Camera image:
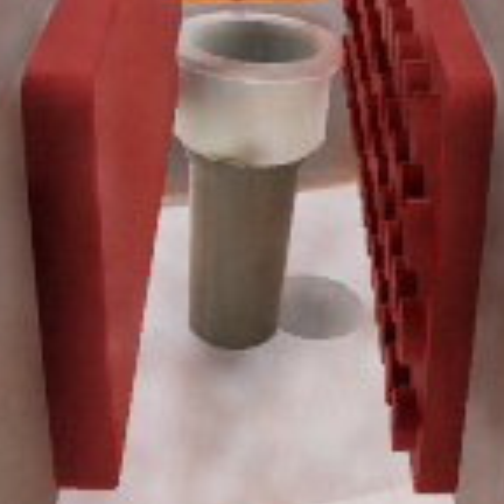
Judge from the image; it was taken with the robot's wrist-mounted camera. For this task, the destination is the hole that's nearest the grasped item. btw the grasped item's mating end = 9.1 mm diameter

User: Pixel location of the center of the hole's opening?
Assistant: (311, 306)
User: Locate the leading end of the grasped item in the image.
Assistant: (232, 329)
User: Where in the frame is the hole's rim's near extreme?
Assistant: (308, 339)
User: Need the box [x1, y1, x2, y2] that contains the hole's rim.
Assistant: [258, 274, 364, 339]
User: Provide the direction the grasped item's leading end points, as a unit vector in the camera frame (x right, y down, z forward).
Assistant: [-0.08, 0.89, 0.45]
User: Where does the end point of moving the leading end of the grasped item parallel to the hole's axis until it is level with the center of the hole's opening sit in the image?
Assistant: (231, 338)
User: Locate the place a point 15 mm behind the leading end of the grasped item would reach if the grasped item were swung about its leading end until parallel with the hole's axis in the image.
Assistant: (248, 188)
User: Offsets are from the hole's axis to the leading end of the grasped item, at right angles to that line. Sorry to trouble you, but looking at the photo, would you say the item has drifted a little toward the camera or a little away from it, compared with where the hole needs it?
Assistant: toward
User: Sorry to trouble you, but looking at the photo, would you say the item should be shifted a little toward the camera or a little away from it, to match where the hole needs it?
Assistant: away
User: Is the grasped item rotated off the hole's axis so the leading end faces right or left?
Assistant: right
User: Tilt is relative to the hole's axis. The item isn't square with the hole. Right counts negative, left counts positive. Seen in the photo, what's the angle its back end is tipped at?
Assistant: 2°
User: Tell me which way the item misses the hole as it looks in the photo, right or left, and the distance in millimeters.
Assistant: Left, 7.0 millimeters
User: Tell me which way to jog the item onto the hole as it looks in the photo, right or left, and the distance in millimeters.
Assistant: Right, 7.0 millimeters
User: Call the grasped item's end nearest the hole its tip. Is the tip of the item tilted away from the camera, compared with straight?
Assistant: No
